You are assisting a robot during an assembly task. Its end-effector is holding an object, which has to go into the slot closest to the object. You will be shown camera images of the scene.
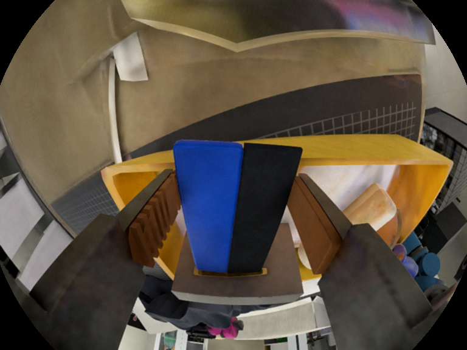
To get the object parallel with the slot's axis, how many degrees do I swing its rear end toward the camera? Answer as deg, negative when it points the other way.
-1.0
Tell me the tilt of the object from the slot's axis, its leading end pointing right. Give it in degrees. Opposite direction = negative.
-4.0
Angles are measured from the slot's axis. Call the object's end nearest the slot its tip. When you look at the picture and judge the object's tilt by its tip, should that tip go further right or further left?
The tip should go further right.
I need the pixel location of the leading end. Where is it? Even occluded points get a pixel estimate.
(229, 270)
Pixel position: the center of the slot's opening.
(230, 272)
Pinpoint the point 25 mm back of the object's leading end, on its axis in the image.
(231, 254)
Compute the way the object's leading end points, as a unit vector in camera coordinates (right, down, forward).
[-0.07, 0.82, 0.57]
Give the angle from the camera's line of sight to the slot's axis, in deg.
23.7
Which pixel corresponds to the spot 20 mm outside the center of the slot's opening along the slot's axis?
(229, 261)
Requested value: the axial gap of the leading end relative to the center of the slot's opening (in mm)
4.4
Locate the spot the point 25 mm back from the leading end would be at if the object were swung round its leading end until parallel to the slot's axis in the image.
(228, 254)
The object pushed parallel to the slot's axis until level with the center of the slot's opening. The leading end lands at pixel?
(229, 272)
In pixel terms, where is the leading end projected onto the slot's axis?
(230, 270)
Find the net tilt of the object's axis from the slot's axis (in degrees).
4.2
